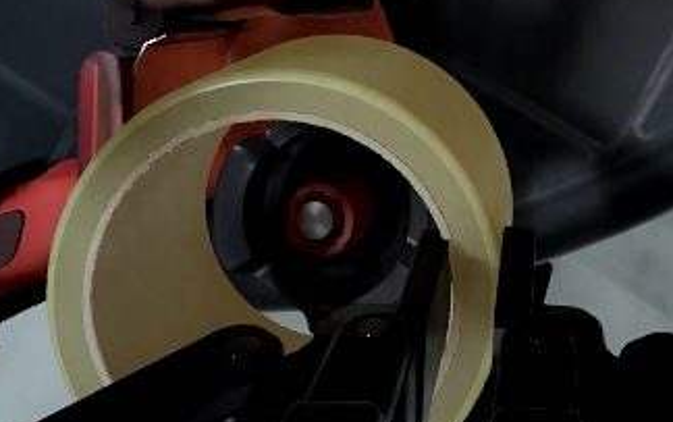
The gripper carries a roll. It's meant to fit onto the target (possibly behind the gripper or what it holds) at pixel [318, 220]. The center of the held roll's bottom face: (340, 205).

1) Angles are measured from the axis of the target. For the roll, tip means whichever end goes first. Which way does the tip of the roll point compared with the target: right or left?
Left
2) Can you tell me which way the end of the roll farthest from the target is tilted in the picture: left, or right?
Right
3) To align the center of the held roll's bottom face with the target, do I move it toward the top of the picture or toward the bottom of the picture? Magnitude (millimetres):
Down, 7.6 mm
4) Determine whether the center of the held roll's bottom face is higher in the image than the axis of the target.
Yes
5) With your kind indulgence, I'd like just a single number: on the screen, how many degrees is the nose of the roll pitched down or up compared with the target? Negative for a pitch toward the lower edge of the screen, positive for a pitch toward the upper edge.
+6°
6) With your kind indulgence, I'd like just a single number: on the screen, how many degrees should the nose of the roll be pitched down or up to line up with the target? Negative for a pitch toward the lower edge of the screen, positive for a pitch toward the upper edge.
-6°
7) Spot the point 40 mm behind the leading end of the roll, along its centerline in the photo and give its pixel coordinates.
(288, 278)
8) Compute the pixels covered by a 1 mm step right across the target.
3.2
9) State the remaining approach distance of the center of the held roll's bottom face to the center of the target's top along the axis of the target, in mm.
9.7 mm
